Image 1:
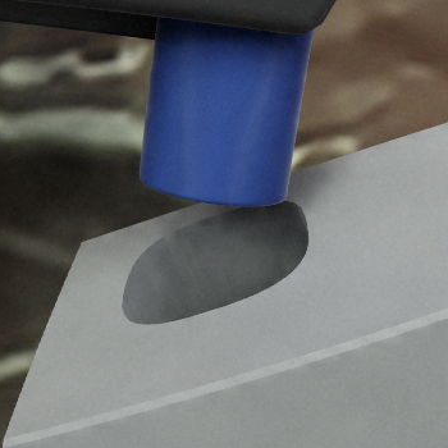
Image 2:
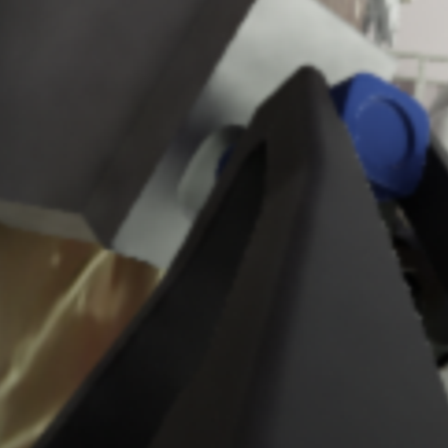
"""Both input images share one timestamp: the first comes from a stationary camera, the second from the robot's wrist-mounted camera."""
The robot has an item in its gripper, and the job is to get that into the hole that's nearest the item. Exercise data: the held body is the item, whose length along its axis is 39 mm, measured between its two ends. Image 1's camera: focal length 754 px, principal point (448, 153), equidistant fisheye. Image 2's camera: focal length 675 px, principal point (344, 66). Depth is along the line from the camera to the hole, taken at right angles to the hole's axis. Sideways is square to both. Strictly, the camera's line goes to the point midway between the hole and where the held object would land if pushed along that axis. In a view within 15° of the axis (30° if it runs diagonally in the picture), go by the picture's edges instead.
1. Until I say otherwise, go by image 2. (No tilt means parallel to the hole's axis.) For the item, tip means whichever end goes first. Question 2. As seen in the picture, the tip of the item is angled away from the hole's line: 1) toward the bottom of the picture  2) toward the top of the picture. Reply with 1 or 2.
1
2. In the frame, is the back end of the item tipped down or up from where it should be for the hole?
up
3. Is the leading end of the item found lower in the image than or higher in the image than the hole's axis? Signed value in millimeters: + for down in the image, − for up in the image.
-2
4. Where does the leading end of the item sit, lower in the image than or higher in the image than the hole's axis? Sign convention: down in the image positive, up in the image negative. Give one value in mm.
-2
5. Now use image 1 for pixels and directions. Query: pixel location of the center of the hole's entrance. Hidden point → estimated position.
(214, 257)
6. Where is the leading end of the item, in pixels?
(212, 187)
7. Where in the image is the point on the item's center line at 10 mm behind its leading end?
(226, 93)
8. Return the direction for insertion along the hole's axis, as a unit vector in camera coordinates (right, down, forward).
[0.24, 0.88, 0.40]
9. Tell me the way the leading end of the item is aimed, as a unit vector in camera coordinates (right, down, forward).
[-0.18, 0.98, 0.12]
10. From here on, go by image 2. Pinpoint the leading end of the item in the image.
(253, 180)
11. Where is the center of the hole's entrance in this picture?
(234, 181)
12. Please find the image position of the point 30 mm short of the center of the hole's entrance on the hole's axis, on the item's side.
(316, 246)
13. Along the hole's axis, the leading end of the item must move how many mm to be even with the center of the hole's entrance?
7 mm
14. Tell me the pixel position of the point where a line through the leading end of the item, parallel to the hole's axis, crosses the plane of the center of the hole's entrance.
(236, 167)
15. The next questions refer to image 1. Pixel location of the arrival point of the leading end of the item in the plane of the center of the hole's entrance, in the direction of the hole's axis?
(236, 244)
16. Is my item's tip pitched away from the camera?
No.
